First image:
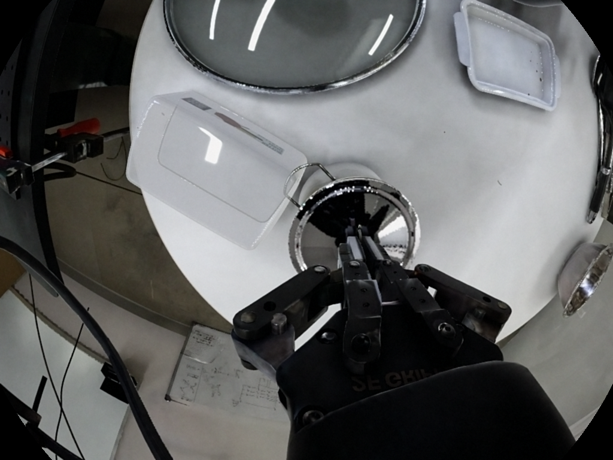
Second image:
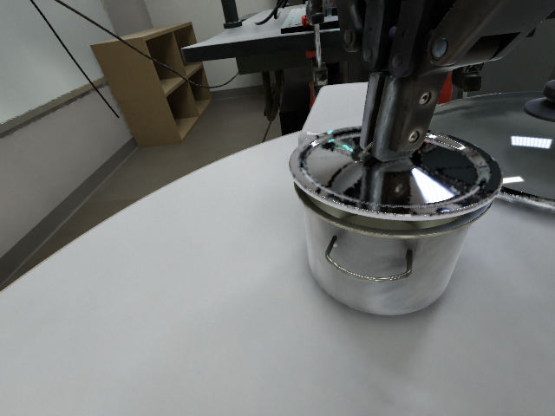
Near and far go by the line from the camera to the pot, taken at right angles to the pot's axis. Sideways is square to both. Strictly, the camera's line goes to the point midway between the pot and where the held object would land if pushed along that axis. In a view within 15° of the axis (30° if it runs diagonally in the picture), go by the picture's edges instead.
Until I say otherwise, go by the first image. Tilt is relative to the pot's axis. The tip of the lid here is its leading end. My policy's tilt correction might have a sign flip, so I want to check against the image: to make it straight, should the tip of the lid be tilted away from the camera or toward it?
The tip should be tilted toward the camera.
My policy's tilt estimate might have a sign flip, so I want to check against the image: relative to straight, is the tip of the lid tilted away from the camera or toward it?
The tip is tilted away from the camera.
